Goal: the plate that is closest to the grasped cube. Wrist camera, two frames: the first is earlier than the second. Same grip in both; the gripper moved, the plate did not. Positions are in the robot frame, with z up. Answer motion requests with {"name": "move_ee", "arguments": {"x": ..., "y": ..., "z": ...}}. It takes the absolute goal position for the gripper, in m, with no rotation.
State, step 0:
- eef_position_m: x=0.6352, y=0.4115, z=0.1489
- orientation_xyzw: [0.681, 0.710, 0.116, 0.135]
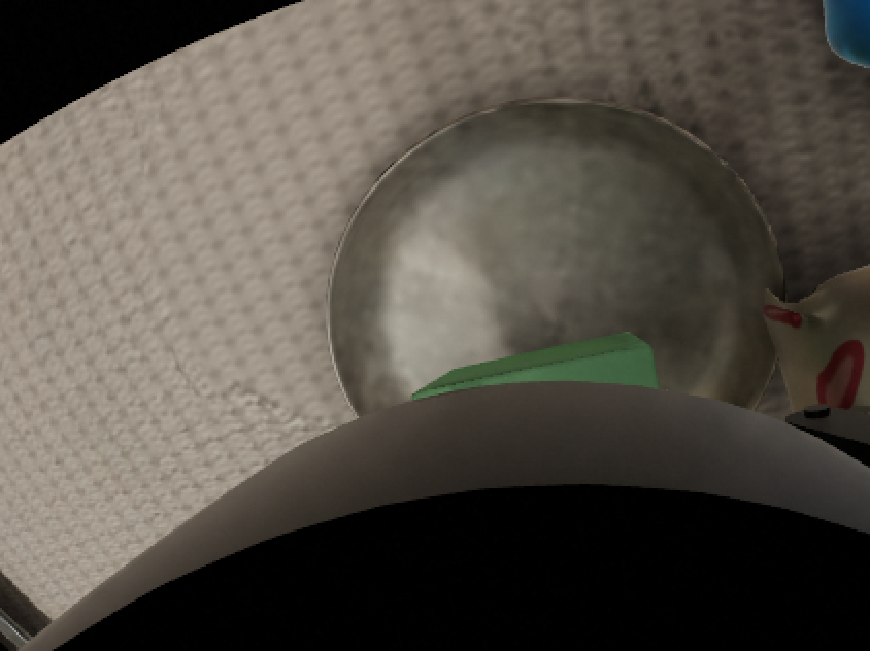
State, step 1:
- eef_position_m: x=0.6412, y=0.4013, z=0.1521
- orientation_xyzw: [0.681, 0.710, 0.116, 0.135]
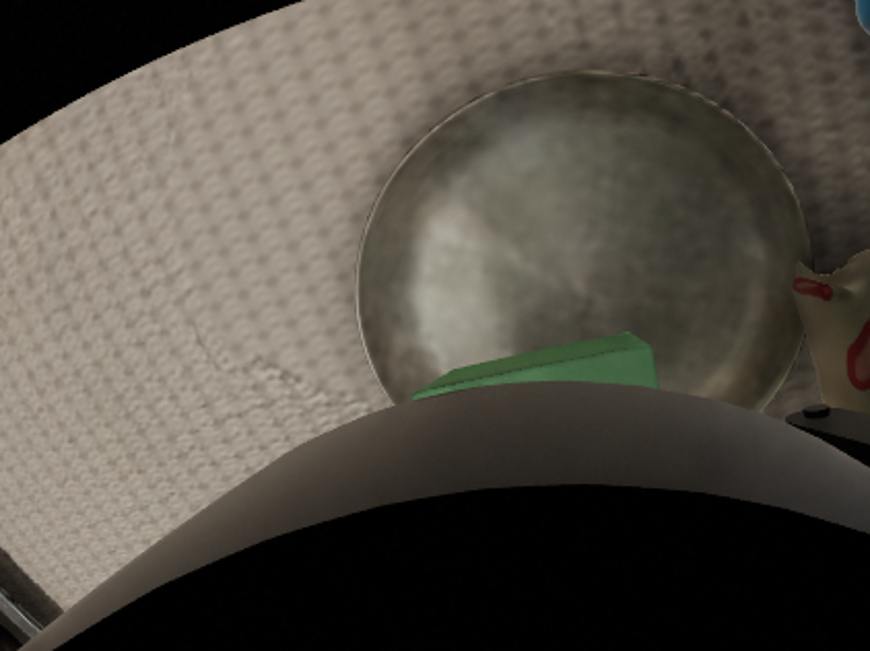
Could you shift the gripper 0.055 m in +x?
{"name": "move_ee", "arguments": {"x": 0.6962, "y": 0.4013, "z": 0.1521}}
